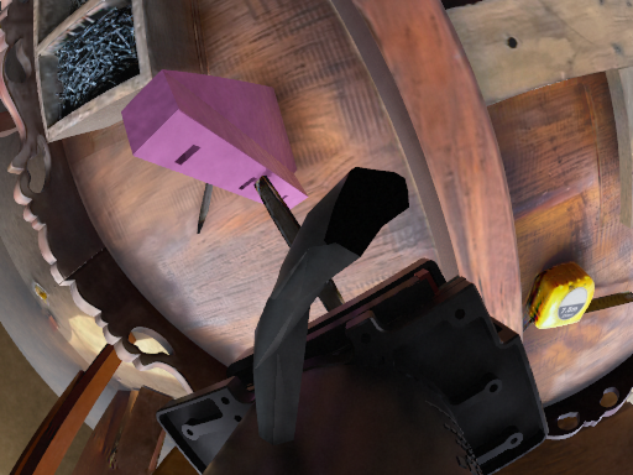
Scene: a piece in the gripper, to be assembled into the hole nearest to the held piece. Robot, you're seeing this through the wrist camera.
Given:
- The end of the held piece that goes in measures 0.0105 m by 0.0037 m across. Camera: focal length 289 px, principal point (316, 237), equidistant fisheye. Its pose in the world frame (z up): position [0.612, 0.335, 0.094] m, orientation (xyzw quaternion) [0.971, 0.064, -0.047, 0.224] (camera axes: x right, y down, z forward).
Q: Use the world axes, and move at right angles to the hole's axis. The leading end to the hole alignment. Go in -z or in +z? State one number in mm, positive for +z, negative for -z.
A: +4
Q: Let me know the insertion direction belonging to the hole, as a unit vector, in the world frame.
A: [-0.64, 0.63, -0.44]
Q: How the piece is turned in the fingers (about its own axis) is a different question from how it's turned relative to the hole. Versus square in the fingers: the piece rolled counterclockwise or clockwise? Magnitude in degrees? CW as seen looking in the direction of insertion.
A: Hard to tell from this view: probably between 4° counterclockwise and 36° counterclockwise. A closer look or another angle would help.
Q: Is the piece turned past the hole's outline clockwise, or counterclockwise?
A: counterclockwise
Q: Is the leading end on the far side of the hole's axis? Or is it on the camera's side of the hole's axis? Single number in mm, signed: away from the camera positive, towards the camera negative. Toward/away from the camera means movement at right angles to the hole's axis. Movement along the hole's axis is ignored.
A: +2
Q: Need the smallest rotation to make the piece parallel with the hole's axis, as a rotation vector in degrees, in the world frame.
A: [0, 0, 0]
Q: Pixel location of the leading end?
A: (259, 180)
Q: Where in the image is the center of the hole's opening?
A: (247, 183)
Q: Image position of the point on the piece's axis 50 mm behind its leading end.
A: (303, 254)
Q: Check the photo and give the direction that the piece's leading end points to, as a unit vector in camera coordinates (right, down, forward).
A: [-0.52, -0.84, 0.16]
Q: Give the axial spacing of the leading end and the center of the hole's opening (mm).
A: 1 mm
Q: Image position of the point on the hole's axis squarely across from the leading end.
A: (248, 185)
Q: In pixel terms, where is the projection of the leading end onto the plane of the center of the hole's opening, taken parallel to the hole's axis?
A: (258, 178)
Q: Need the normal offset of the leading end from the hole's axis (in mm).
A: 7 mm
